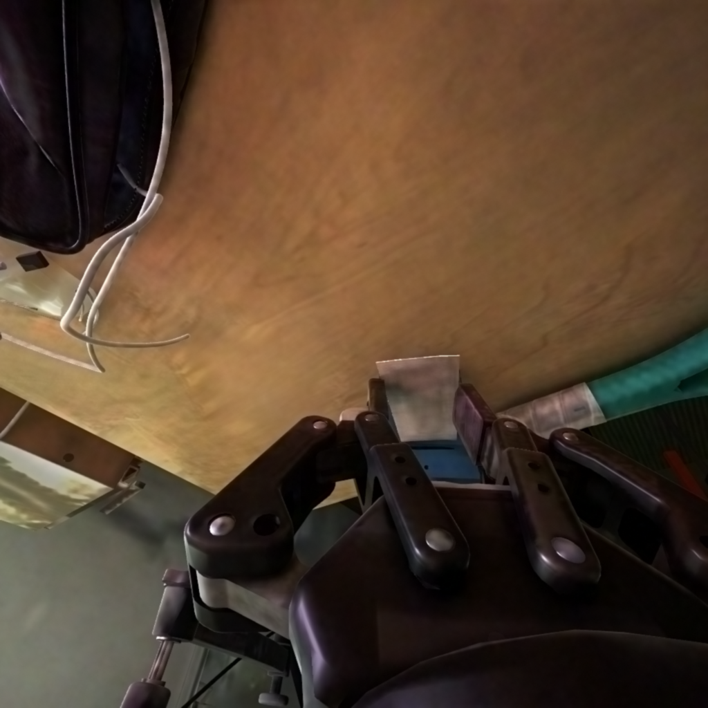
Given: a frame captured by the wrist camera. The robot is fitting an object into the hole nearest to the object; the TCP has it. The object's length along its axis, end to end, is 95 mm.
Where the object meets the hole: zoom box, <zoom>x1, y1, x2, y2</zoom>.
<zoom>310, 230, 570, 490</zoom>
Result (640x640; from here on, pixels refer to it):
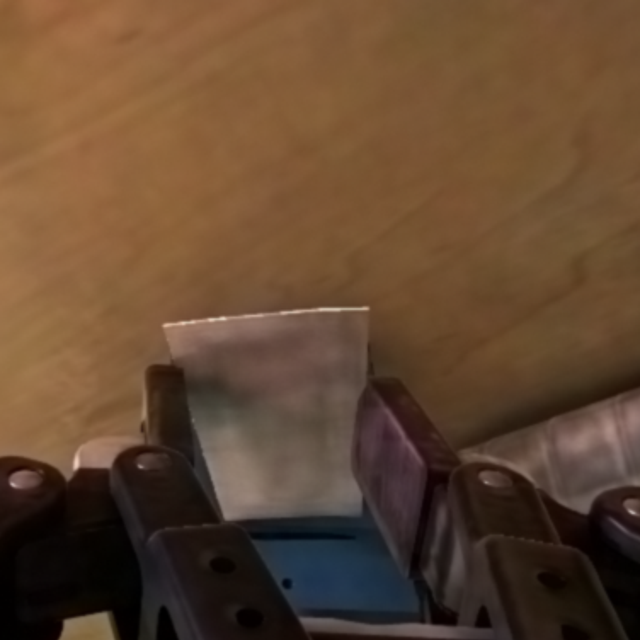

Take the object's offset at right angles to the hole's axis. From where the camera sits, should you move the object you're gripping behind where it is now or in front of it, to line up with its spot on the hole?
In front

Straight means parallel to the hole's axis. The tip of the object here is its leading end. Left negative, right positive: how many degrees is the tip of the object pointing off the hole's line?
5°

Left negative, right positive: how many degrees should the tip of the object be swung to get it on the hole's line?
-5°

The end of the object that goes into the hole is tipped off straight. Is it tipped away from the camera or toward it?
away

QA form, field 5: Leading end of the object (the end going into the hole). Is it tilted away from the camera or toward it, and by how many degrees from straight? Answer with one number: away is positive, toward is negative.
14°

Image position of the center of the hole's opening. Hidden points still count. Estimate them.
(284, 536)

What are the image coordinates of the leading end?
(291, 517)

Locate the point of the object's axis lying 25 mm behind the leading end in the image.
(286, 479)

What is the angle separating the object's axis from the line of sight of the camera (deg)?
21

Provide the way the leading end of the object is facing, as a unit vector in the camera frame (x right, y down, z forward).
[0.23, 0.57, 0.79]

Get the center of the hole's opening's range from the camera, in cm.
23.6 cm

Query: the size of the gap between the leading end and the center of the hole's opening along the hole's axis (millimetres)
4.3

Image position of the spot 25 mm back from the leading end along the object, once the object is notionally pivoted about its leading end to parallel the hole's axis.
(296, 458)

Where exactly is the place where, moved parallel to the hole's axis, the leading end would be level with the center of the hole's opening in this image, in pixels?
(291, 526)

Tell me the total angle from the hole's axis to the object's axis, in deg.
15
